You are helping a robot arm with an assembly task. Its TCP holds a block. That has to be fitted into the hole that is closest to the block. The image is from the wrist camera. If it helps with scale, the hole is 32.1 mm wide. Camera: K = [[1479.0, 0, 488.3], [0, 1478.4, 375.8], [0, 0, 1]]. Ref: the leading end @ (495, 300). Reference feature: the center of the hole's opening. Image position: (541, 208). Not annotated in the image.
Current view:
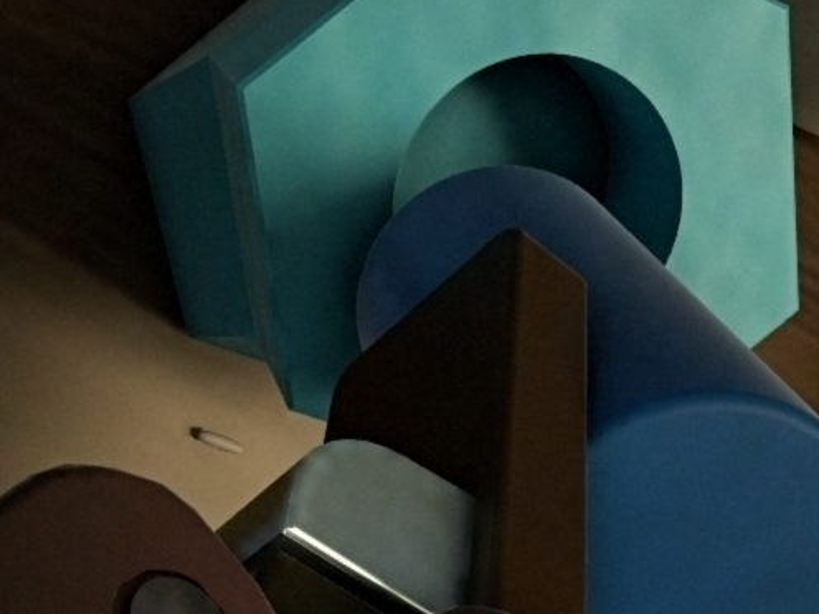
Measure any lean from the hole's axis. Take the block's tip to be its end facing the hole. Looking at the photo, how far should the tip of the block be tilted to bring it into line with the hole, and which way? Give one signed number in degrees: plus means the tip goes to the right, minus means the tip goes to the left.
-3°

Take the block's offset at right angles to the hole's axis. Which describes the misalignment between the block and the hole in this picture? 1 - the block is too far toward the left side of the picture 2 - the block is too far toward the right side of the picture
1

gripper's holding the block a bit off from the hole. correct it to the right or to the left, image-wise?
to the right

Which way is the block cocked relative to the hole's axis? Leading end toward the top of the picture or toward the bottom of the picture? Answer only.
up

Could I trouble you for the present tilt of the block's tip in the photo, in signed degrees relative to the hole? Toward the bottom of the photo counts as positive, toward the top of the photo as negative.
-4°

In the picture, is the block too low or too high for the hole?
It's too low in the picture.

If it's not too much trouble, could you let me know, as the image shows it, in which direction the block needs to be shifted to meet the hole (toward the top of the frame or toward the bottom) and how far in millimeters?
Toward the top of the frame, 8.8 mm
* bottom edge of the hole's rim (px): (539, 352)
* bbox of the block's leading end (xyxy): [354, 162, 630, 428]
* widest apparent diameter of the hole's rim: 306 px
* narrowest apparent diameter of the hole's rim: 282 px
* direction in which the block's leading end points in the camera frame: [-0.22, -0.38, 0.90]
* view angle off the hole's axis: 21 degrees
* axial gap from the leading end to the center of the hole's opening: 3.5 mm
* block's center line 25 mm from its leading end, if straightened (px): (572, 373)
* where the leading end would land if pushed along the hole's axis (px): (486, 292)
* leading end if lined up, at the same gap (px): (551, 214)
